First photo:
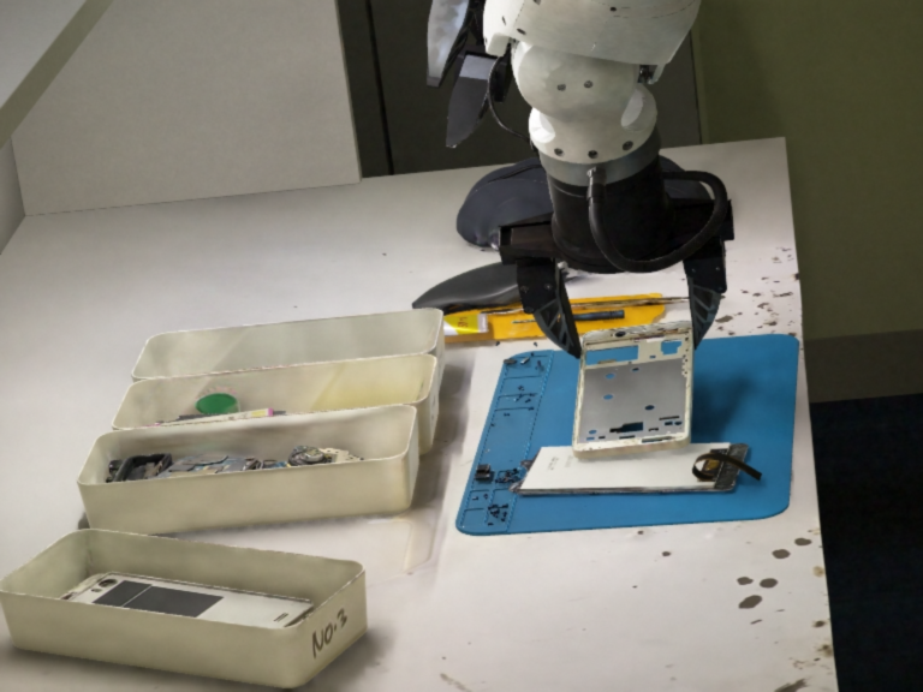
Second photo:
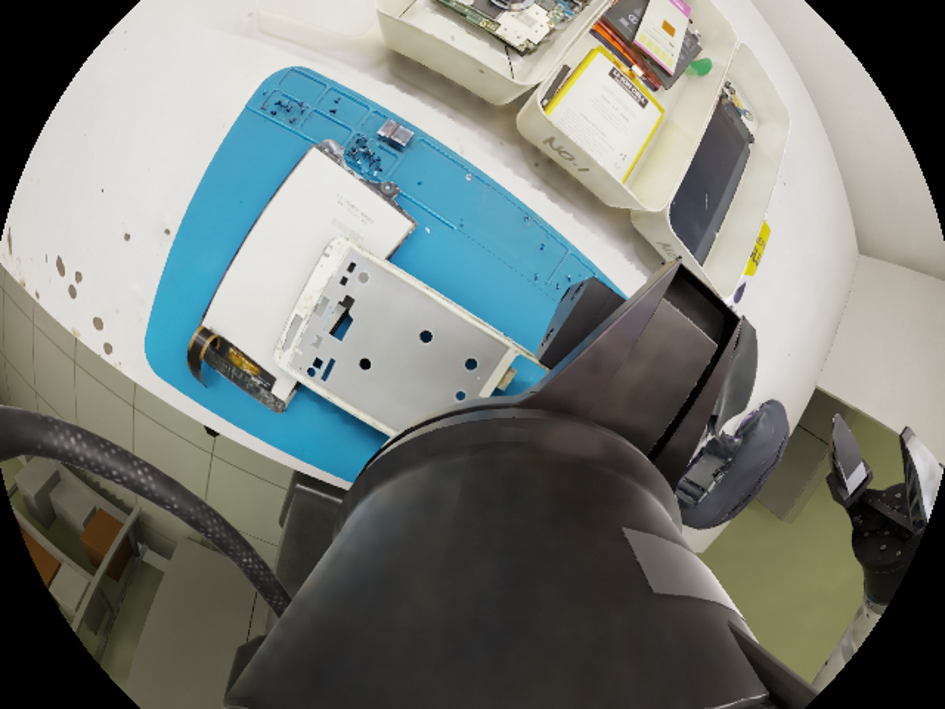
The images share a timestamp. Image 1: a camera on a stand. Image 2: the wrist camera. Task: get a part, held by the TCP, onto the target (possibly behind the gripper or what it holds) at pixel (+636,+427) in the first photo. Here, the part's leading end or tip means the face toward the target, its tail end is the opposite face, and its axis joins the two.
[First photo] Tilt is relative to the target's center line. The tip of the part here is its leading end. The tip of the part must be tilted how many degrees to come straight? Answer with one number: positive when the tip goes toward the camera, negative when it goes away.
+10°
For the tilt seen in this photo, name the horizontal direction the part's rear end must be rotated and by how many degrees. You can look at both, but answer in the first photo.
Right, 3°
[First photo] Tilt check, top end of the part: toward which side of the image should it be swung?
Right
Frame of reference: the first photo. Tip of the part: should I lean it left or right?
Left.
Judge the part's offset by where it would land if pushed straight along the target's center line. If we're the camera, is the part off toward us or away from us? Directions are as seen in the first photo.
away from us
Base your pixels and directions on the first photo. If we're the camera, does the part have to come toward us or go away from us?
toward us
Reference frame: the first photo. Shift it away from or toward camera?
Toward
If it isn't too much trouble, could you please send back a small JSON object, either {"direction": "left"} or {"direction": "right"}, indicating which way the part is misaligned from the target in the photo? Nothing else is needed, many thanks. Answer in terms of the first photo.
{"direction": "right"}
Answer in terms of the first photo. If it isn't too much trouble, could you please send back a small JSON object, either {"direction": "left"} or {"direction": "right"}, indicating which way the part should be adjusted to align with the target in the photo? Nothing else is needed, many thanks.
{"direction": "left"}
